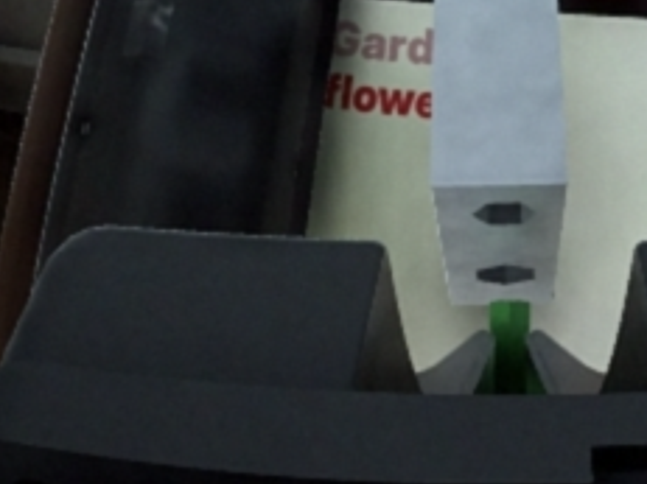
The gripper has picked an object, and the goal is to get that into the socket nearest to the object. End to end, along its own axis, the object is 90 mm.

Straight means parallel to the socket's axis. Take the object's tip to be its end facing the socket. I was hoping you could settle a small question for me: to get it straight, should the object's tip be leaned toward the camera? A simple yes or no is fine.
No

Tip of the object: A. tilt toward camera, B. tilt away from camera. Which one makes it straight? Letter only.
B

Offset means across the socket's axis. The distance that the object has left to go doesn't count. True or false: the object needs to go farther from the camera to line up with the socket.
True

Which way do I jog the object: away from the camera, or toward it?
away

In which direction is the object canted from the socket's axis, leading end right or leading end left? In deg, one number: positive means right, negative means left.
1

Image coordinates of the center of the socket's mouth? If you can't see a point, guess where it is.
(505, 274)

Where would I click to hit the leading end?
(509, 302)

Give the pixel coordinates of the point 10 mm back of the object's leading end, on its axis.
(509, 360)

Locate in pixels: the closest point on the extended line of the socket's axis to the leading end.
(506, 310)

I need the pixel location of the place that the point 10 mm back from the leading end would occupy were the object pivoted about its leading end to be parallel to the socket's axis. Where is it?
(511, 358)

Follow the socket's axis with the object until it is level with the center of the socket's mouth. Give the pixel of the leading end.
(508, 266)
